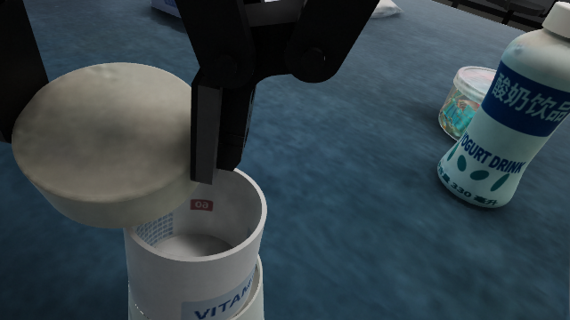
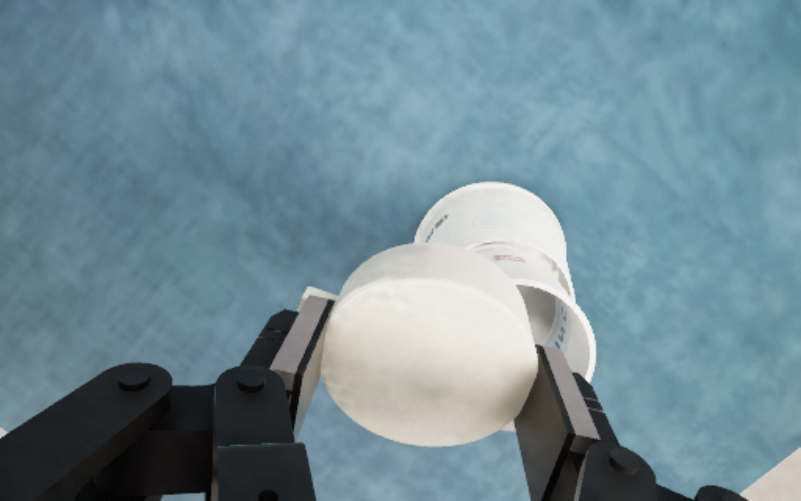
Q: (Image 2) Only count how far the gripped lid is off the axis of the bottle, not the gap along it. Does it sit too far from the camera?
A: No.
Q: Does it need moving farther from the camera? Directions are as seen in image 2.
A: Yes.
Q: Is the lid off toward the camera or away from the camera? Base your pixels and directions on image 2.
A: toward the camera
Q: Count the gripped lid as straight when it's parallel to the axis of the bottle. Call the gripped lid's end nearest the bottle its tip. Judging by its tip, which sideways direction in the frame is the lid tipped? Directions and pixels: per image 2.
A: Right
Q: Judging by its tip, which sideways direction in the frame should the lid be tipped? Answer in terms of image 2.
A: Left
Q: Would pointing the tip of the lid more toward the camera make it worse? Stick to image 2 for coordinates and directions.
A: Yes
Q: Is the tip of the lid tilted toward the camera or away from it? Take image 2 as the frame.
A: toward
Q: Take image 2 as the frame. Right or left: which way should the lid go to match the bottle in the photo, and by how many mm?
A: Right, 21.3 mm
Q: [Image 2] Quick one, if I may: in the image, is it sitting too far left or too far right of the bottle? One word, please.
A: left
